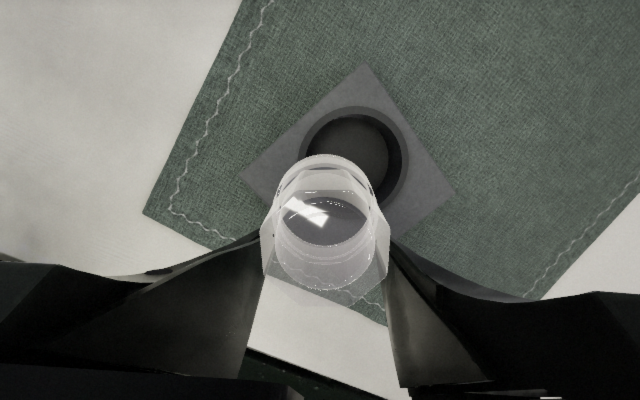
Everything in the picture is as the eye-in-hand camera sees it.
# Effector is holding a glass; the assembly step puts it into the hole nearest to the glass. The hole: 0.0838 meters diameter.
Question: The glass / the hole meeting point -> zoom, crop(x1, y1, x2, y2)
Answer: crop(200, 20, 480, 300)
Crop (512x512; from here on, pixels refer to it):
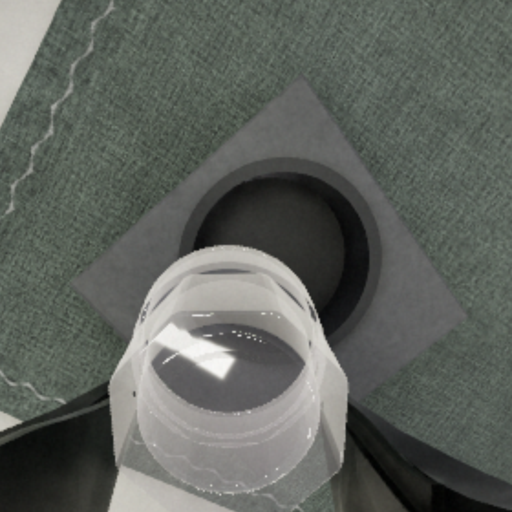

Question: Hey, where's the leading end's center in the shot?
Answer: (228, 335)

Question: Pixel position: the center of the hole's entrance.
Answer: (281, 267)

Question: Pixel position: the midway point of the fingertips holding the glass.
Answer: (228, 384)

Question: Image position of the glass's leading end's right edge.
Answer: (316, 335)

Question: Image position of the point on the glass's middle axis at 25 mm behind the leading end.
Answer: (228, 351)

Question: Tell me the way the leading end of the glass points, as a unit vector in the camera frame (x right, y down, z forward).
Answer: [0.02, -0.26, 0.97]

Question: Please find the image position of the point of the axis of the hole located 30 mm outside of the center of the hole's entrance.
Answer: (297, 277)

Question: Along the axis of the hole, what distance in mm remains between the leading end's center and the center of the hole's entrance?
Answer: Unclear from nearly end-on: probably 0 to 9 mm. A look from the side would help.

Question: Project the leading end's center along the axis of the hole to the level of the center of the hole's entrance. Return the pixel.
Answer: (227, 332)

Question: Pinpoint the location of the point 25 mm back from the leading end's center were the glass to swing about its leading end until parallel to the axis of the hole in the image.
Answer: (233, 352)

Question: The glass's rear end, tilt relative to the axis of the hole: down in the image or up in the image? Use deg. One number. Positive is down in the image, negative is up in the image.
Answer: -1

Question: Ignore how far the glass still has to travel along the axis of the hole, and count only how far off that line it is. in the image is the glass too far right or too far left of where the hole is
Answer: too far left

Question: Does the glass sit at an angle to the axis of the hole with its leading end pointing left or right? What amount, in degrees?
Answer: 5° right

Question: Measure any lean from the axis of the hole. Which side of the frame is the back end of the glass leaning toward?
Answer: Left

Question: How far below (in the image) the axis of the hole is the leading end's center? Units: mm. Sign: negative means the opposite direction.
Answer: 31

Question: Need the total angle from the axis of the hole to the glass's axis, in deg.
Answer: 5
